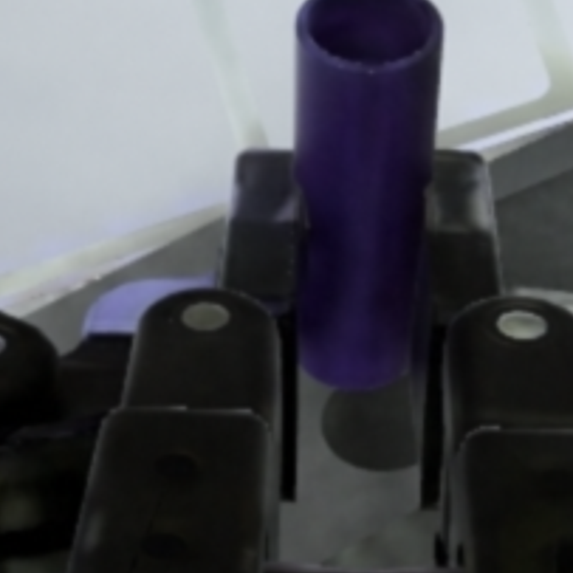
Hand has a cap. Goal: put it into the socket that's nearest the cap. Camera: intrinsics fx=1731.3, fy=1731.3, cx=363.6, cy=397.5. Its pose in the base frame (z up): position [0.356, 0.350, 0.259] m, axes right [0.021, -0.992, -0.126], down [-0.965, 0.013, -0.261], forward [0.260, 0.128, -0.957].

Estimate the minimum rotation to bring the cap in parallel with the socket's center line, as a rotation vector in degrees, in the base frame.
[-9, -1, 4]

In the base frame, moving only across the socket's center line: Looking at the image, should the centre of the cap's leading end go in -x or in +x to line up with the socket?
+x

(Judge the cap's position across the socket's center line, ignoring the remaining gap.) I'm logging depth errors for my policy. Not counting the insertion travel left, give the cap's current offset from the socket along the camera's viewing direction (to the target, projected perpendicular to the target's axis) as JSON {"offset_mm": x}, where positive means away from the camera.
{"offset_mm": -3.6}

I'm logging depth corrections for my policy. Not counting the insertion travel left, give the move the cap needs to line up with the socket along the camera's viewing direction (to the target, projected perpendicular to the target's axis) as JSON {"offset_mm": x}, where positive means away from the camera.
{"offset_mm": 3.6}

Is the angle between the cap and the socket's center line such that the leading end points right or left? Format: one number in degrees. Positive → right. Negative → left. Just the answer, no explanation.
-10

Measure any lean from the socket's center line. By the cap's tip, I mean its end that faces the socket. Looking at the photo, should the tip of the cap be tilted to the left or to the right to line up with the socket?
To the right.
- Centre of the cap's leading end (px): (354, 343)
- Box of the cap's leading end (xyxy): [290, 297, 418, 392]
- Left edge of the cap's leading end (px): (291, 349)
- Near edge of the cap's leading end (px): (364, 391)
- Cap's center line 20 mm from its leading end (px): (360, 216)
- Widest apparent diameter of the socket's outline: 138 px
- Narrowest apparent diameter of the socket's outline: 105 px
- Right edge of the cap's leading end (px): (417, 337)
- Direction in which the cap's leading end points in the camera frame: [-0.03, 0.64, 0.76]
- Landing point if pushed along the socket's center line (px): (375, 441)
